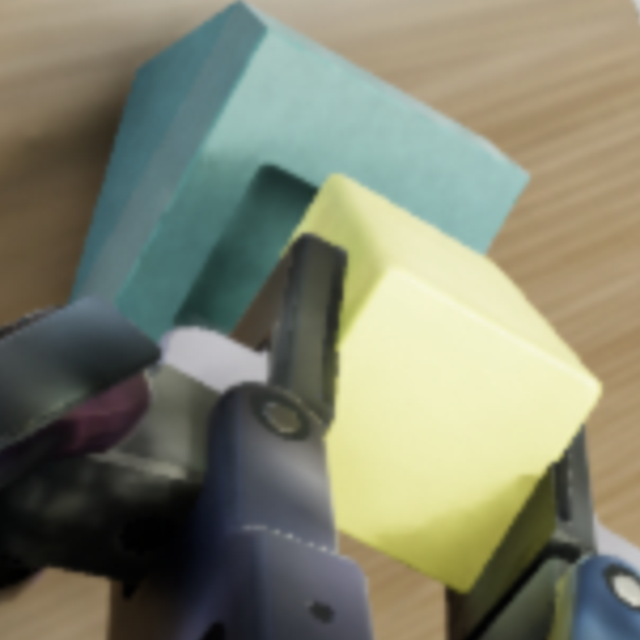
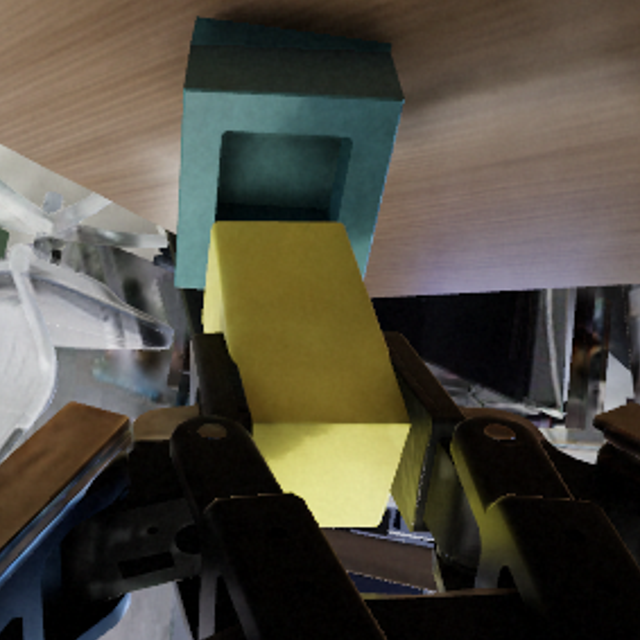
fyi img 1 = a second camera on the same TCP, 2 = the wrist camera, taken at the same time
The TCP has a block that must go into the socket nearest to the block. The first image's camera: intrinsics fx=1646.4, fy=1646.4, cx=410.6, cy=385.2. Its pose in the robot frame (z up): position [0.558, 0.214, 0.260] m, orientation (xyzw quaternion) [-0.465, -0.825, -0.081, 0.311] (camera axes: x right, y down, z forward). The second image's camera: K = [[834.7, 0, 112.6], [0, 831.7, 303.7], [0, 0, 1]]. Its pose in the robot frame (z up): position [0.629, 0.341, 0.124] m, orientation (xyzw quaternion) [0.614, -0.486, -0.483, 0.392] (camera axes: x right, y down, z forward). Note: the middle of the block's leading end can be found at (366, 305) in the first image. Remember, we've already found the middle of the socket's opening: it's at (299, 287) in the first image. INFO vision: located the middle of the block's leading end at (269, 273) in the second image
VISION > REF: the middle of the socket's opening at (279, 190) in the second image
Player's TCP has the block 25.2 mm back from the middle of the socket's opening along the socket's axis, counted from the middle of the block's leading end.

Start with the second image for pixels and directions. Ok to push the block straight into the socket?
No. Swing the block's tail end 7 deg to the left, pivoting on its leading end. Shift the block 2.8 mm to the right and 6.8 mm toward the viewer. Then slide it straight in.
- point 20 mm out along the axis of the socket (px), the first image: (323, 328)
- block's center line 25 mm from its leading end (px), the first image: (389, 352)
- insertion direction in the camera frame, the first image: [-0.25, -0.37, 0.90]
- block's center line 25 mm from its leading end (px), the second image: (286, 347)
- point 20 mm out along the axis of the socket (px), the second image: (281, 235)
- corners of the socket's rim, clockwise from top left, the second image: (221, 130), (354, 137), (333, 245), (213, 237)
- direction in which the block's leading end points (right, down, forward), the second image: [0.00, -0.65, 0.76]
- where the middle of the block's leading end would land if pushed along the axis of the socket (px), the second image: (268, 213)
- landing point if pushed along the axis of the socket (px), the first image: (331, 254)

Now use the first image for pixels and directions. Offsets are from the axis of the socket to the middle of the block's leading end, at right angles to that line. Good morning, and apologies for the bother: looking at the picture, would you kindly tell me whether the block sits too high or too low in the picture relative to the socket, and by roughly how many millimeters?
Too high, by 5.0 mm
